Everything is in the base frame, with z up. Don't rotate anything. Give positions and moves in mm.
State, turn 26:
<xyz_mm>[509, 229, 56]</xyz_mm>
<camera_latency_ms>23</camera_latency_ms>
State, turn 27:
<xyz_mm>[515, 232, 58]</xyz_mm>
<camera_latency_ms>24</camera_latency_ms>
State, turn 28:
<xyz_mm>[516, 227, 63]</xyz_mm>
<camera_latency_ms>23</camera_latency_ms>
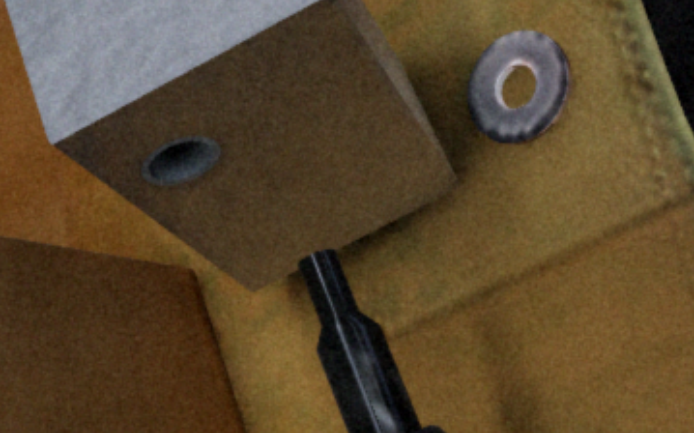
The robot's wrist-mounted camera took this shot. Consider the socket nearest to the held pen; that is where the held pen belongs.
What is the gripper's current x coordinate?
516 mm

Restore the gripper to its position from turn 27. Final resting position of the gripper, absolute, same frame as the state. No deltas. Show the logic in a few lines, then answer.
Now at [516, 227, 63]
Move by [-1, 5, -5]
x: 516 - 1 = 515
y: 227 + 5 = 232
z: 63 - 5 = 58
Answer: [515, 232, 58]

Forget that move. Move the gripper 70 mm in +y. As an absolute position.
[516, 297, 63]
